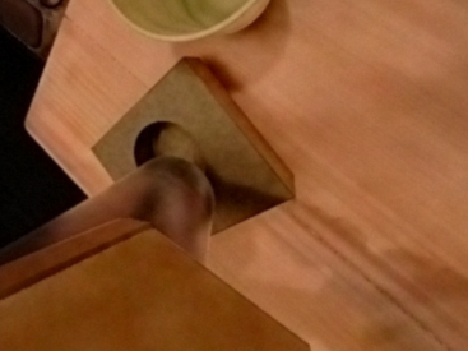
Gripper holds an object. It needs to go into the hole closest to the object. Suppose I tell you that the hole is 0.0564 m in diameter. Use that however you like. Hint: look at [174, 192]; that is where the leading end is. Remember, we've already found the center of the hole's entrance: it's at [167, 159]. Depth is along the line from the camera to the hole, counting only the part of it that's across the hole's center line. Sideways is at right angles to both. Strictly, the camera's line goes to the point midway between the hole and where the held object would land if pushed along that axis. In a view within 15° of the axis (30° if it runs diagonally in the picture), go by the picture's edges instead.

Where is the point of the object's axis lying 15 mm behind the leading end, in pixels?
[165, 206]
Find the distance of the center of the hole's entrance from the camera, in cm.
17.3 cm
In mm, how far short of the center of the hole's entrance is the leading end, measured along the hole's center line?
27.1 mm
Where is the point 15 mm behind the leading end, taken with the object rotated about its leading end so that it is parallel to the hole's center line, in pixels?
[163, 206]
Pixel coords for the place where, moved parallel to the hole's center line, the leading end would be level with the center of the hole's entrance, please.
[190, 173]
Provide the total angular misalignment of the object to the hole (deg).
5
